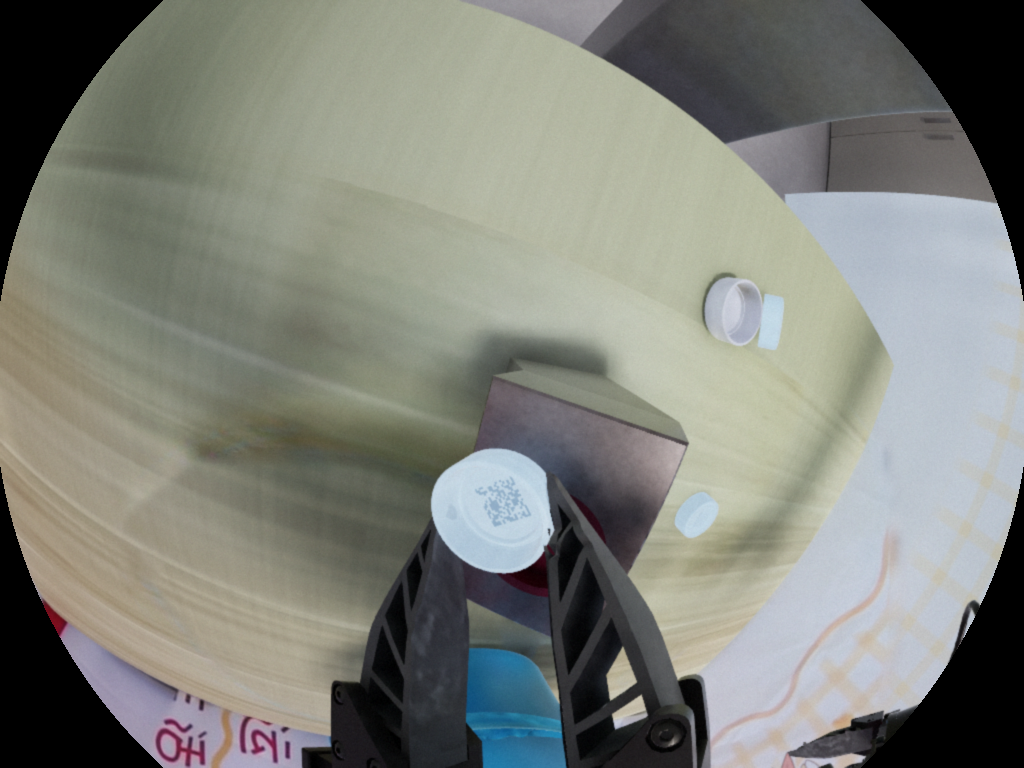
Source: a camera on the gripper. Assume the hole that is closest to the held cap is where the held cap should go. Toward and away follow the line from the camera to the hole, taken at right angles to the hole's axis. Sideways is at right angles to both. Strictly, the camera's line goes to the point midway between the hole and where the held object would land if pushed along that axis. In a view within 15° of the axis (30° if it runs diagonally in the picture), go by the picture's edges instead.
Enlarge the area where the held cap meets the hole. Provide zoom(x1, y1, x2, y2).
zoom(280, 300, 660, 680)
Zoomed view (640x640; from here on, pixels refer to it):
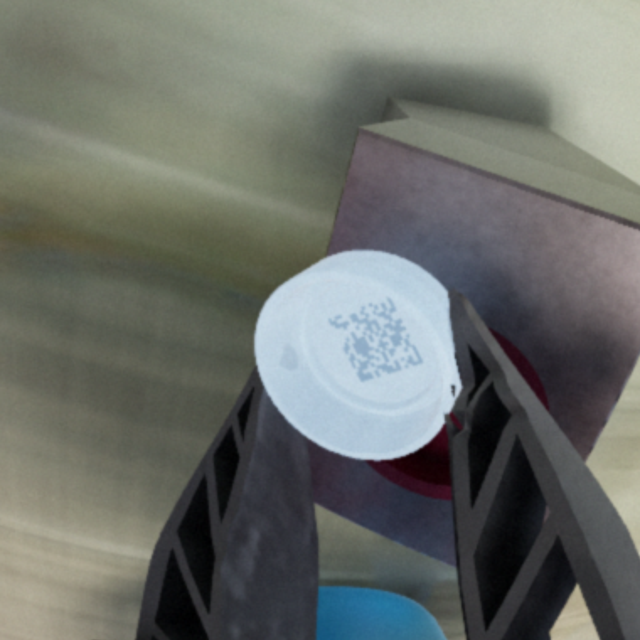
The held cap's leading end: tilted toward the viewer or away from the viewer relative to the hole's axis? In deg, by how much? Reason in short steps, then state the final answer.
Leading end at (377, 339)
10 mm back along its center line: (353, 365)
If it were straight, that would be at (352, 364)
The difference has a component of 0.5 px away from the viewer
At about 5.26 px/mm, that's 0.5 / 5.26 = 0.1 mm
Its tail end leans asin(0.1 / 10) = 1° that way, so its leading end points toward the viewer
Final answer: Toward, 1 degree
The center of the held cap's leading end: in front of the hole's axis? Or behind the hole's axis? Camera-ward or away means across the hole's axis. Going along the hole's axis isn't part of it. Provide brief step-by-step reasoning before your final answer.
Leading end at (377, 339), hole at (436, 413)
Gap along the axis ≈ 13.6 mm
Pushed straight in, it lands at (404, 311)
Its miss has a component of 64.9 px toward the viewer
Scale that way ≈ 4.43 px/mm
Offset = 64.9 / 4.43 = 14.7 mm
Final answer: In front
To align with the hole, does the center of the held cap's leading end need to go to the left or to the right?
Right
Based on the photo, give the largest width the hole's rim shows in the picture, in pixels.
183 px
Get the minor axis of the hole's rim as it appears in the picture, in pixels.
149 px
